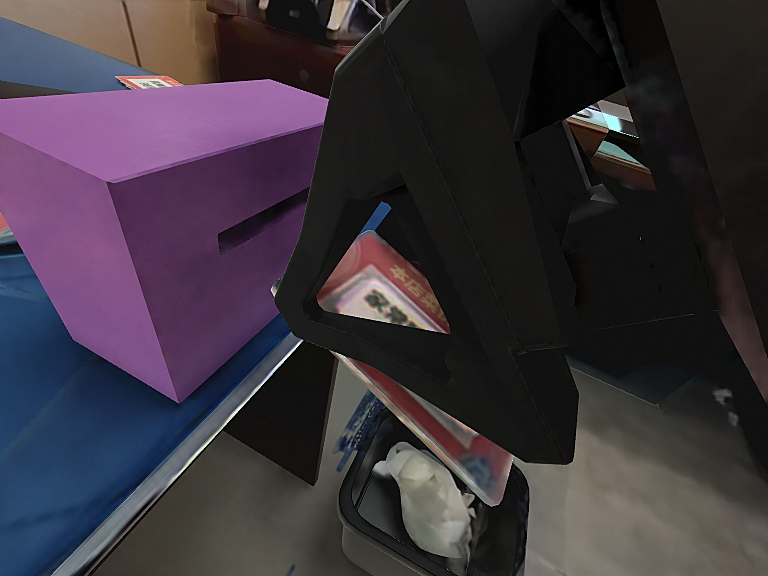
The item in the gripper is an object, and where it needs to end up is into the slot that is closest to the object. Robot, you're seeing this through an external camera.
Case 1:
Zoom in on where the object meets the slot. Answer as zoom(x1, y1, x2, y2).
zoom(160, 90, 510, 440)
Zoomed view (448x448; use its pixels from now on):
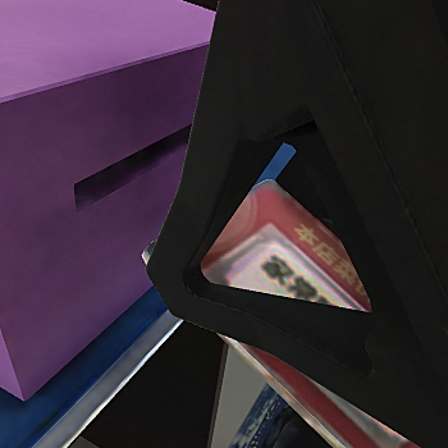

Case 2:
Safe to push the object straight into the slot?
No. Swing the object's tail end 19° toward the top of the picture and 4° to the near side, pivoting on its leading end. Shift the object 8.7 mm toward the top of the picture and 4.3 mm to the near side. Then guide it straight in.
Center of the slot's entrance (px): (158, 153)
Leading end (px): (215, 209)
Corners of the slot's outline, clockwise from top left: (73, 184), (216, 110), (214, 132), (76, 213)
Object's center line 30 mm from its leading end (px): (288, 278)
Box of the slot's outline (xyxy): [73, 110, 216, 213]
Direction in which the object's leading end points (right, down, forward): [-0.73, -0.68, 0.10]
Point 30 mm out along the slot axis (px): (247, 191)
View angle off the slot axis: 59°
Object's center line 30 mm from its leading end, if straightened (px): (306, 249)
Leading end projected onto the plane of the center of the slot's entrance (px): (155, 182)
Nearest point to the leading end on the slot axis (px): (221, 179)
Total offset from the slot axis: 9.7 mm
